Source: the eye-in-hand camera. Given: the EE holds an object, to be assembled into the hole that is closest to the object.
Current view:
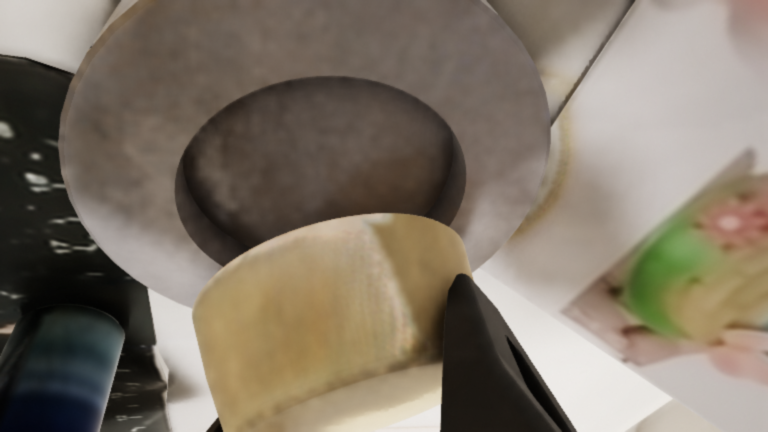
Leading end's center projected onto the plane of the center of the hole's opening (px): (332, 249)
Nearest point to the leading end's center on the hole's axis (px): (333, 249)
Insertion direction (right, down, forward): [-0.16, -0.70, 0.69]
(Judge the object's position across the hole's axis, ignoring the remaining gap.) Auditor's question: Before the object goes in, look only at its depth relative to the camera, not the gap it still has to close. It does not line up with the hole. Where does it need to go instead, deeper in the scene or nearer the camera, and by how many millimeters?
Nearer the camera, 16 mm
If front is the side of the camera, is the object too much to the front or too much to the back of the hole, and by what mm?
Too much to the back, 16 mm.
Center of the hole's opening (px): (328, 205)
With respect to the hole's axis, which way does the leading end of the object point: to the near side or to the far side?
Near side
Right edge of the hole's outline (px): (465, 190)
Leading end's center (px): (337, 293)
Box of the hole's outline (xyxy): [175, 76, 466, 289]
